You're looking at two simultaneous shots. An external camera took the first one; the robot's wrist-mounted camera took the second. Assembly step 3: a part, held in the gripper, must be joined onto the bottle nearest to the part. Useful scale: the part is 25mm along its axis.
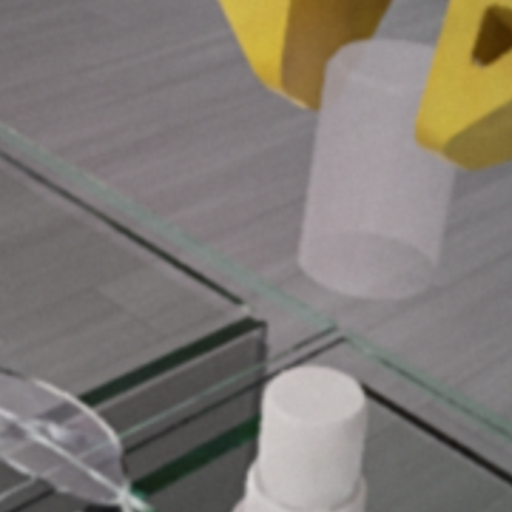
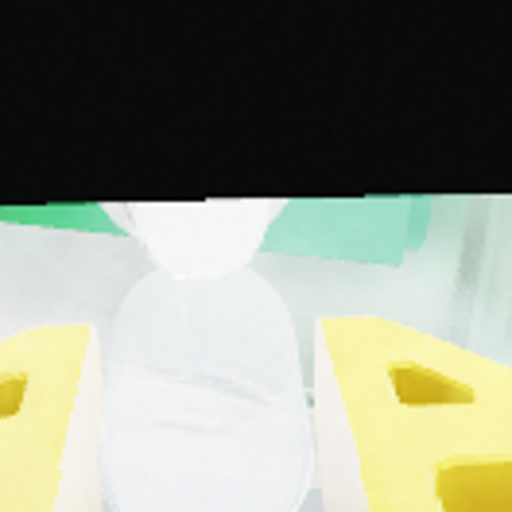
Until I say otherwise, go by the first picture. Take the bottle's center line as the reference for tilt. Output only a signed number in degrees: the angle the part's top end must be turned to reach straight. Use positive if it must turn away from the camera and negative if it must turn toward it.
-2
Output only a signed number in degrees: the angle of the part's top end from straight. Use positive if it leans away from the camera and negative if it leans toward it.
2
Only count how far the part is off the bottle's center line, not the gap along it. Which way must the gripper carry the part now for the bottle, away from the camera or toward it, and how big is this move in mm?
Toward the camera, 7 mm.
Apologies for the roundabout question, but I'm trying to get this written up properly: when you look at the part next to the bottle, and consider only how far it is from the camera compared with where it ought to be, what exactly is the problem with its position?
It's too far from the camera
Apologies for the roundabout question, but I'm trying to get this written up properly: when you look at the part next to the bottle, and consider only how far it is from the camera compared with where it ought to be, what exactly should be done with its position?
Move it closer to the camera
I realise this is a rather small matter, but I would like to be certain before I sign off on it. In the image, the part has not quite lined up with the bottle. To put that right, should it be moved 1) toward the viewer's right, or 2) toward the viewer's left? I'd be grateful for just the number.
2
